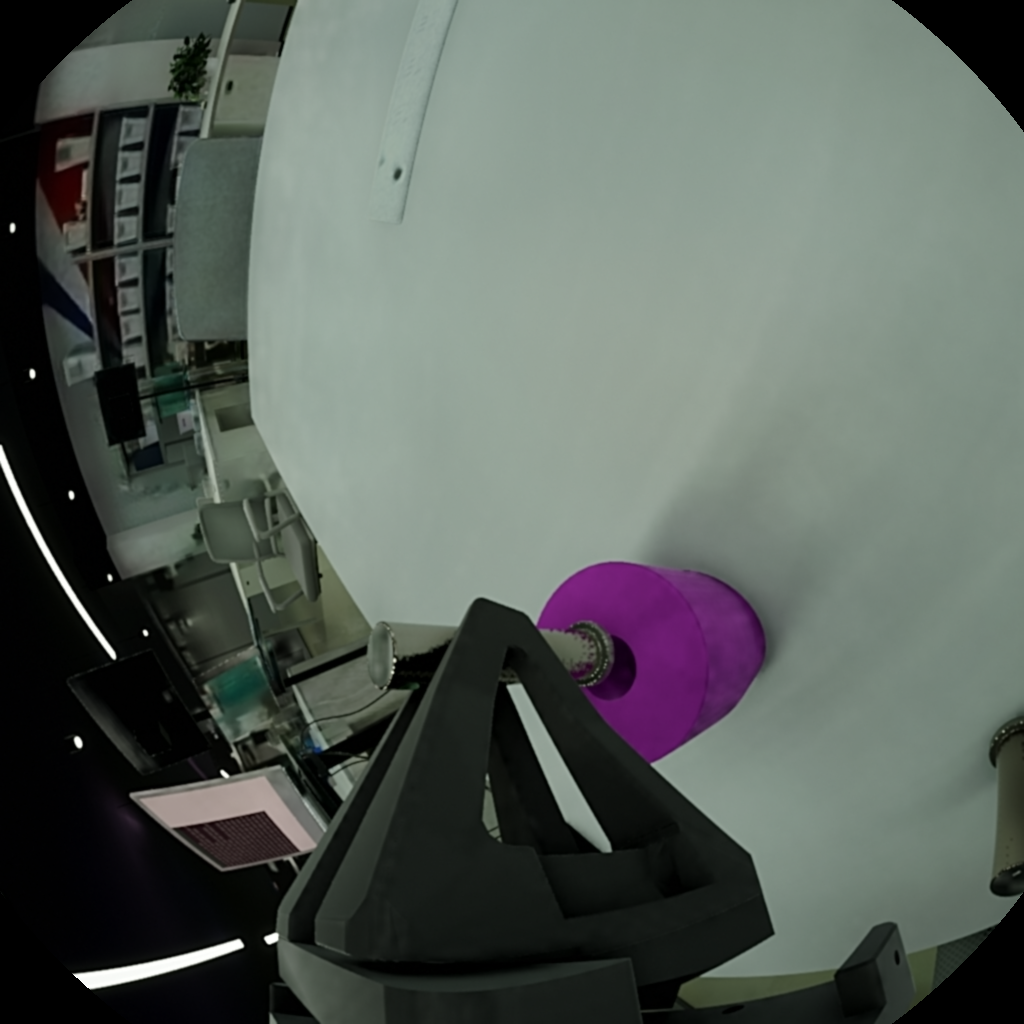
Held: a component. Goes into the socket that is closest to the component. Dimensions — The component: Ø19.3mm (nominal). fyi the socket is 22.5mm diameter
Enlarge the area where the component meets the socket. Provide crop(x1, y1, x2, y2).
crop(420, 430, 810, 820)
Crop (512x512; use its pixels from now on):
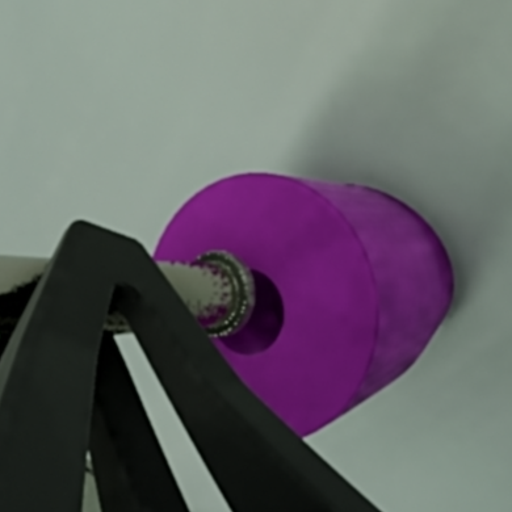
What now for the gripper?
Tilt the component's back end 3° toward the bottom of the picture and 3° toward the viewer, pivoting on its leading end. Move the component 5.3 mm toward the bottom of the picture and 6.4 mm away from the viewer. Then guide it straight in.
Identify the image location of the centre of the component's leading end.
(221, 293)
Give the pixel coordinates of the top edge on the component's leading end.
(217, 251)
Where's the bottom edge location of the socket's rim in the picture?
(251, 355)
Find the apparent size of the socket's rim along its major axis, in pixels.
87
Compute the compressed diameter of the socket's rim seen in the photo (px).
73
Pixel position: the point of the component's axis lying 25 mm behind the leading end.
(138, 297)
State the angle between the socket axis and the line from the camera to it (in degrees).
34
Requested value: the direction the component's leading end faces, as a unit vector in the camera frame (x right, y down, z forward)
[0.76, 0.19, 0.62]
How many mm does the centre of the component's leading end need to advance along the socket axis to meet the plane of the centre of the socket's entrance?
17.6 mm
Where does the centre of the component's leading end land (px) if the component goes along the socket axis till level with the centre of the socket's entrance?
(263, 287)
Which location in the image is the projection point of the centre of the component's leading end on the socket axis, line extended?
(202, 319)
